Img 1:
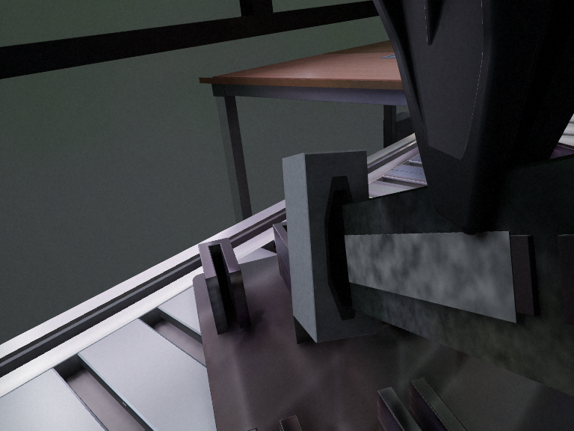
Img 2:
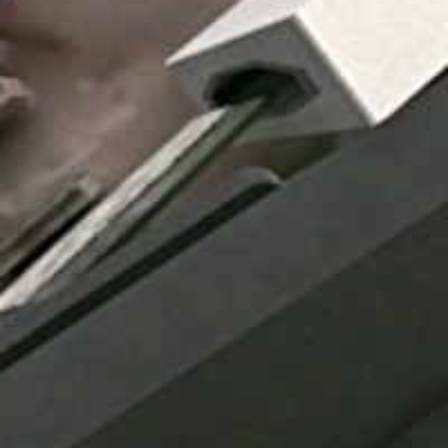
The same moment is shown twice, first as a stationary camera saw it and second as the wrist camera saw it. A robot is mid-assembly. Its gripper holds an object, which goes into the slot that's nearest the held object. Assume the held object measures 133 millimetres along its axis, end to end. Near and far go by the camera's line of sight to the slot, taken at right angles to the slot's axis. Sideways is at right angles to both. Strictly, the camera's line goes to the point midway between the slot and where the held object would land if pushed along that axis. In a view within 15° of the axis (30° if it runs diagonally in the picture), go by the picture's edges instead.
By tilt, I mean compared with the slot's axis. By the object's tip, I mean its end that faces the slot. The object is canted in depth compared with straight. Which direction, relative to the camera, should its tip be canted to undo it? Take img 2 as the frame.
Toward the camera
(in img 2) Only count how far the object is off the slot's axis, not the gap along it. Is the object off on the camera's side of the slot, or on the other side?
the other side
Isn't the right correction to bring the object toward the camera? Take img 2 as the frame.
Yes
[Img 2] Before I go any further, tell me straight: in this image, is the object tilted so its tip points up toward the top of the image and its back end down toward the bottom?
Yes
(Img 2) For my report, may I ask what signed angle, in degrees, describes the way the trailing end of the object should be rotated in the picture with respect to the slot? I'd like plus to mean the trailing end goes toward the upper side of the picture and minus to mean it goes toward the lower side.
+3°
